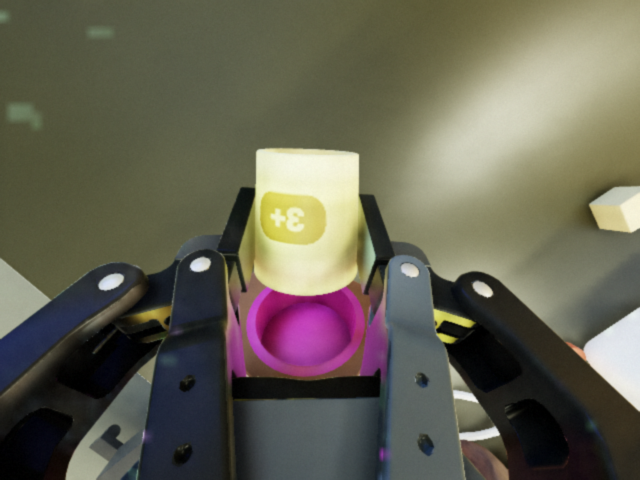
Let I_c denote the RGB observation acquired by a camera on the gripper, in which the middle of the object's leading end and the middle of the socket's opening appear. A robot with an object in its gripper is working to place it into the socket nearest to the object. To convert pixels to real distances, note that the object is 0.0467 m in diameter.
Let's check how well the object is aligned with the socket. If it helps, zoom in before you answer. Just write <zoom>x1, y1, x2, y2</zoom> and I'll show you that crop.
<zoom>100, 110, 460, 470</zoom>
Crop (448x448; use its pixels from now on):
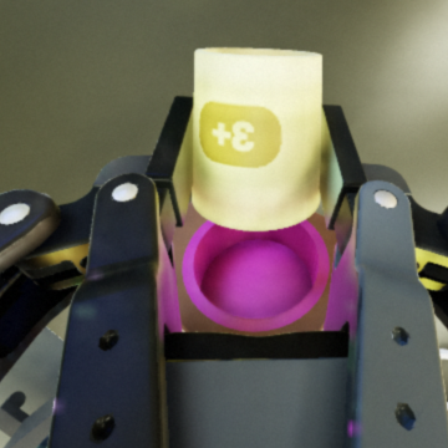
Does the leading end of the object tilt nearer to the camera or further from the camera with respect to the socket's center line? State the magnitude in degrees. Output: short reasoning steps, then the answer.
If it were straight, the object would be seen about 47° from end-on
It's seen about 60° from end-on
Its back end leans 60 - 47 = 13° further from the camera, so its leading end points nearer to the camera
=> 13° nearer
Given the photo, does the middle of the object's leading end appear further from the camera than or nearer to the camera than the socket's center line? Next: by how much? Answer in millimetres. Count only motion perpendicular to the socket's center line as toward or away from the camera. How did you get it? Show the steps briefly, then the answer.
Leading end at (256, 192), socket at (256, 255)
Gap along the axis ≈ 27.9 mm
Pushed straight in, it lands at (257, 240)
Its miss has a component of 15.0 px further from the camera
Scale that way ≈ 1.99 px/mm
Offset = 15.0 / 1.99 = 7.5 mm
=> 7.5 mm further
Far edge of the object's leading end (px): (256, 165)
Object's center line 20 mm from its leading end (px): (257, 141)
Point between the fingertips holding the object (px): (258, 121)
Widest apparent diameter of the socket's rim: 125 px
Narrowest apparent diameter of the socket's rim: 108 px
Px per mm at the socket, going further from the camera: 2.1
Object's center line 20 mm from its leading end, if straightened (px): (256, 147)
